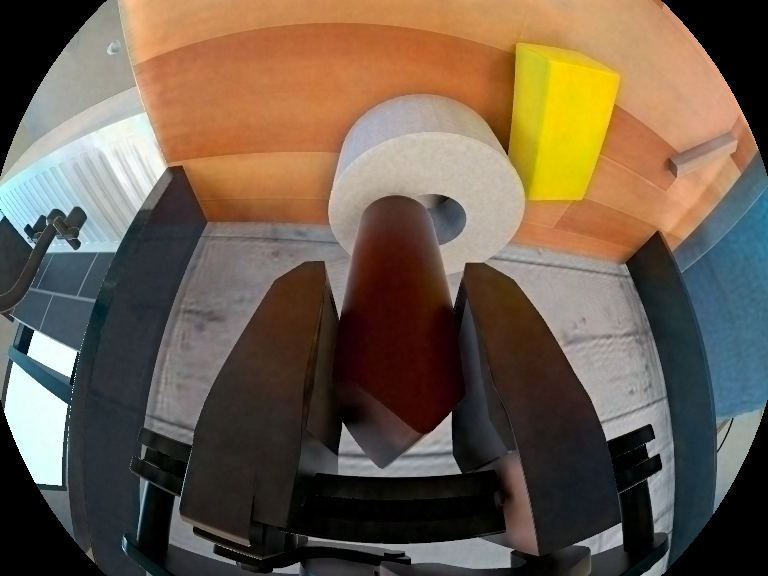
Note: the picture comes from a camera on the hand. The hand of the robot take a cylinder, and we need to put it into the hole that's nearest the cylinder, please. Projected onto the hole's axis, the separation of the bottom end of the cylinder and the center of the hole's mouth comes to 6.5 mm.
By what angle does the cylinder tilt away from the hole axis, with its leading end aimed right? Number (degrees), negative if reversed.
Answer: -1

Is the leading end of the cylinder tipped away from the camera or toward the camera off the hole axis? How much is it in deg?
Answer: Away, 17 degrees

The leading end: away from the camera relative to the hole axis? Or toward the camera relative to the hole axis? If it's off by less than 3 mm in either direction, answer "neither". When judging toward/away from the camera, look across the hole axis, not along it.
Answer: Toward

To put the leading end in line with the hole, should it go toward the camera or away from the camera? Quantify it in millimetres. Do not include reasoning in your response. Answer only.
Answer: Away, 5 mm
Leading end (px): (395, 228)
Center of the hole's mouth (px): (429, 223)
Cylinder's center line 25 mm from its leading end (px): (396, 271)
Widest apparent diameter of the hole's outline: 75 px
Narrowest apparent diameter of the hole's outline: 53 px
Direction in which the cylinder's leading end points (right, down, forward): [0.02, -0.67, 0.74]
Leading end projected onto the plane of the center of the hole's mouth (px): (395, 216)
